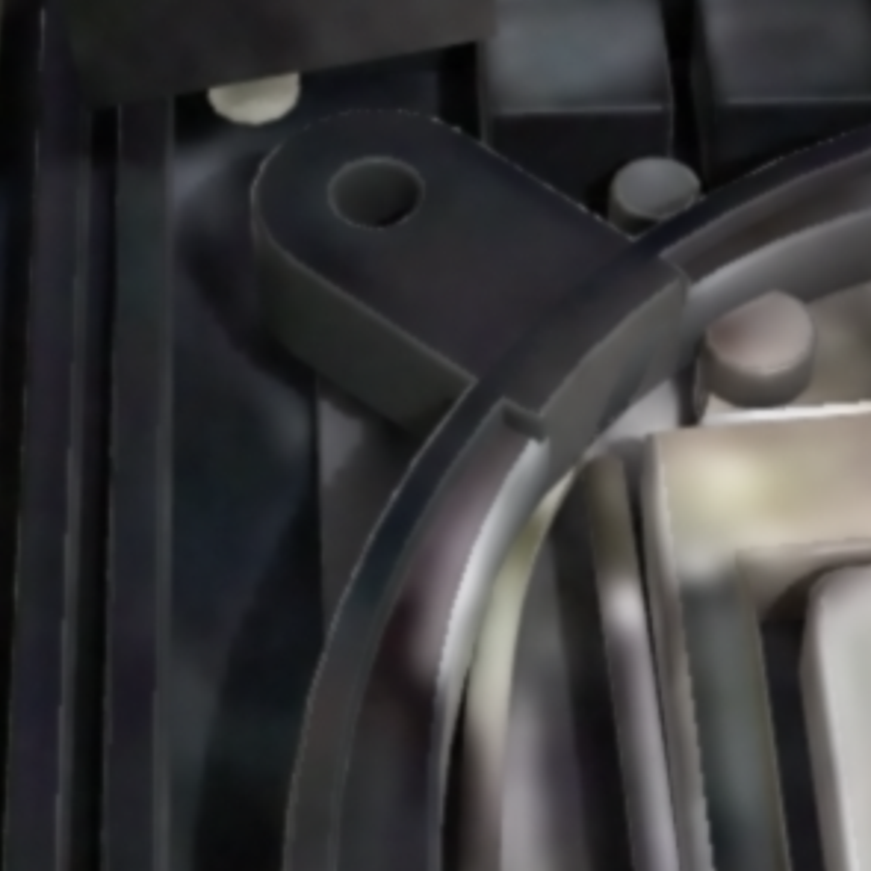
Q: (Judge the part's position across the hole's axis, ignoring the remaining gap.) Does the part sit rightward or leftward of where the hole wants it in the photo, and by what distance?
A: Leftward, 5 mm

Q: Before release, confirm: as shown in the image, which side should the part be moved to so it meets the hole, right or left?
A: Right

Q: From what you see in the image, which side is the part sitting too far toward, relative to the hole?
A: The left

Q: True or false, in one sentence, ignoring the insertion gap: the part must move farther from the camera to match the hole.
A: True, it must move farther from the camera.

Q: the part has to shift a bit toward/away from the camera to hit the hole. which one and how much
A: away, 3 mm
